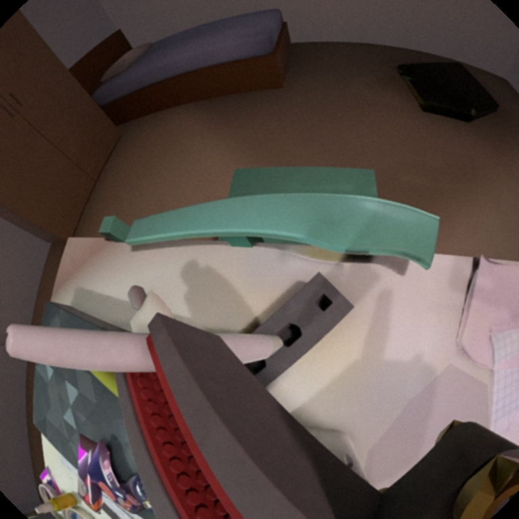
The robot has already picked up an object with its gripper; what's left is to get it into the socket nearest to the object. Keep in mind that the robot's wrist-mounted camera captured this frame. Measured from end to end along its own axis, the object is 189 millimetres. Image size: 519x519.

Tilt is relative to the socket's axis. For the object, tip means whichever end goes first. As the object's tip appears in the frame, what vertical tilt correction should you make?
Tip tilted down
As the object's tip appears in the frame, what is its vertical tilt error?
Tip tilted up
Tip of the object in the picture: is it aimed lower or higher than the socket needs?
higher
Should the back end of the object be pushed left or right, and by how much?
Right, 10°
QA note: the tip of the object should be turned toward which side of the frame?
Left
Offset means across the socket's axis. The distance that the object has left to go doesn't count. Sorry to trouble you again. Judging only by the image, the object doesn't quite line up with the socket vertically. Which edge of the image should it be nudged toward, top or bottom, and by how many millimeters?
Top, 6.9 mm
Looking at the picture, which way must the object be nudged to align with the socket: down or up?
Up
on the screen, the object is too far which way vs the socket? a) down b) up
a
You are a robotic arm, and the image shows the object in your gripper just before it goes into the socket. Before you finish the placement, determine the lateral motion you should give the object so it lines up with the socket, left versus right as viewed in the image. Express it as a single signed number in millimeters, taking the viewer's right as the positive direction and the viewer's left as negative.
+6.5 mm
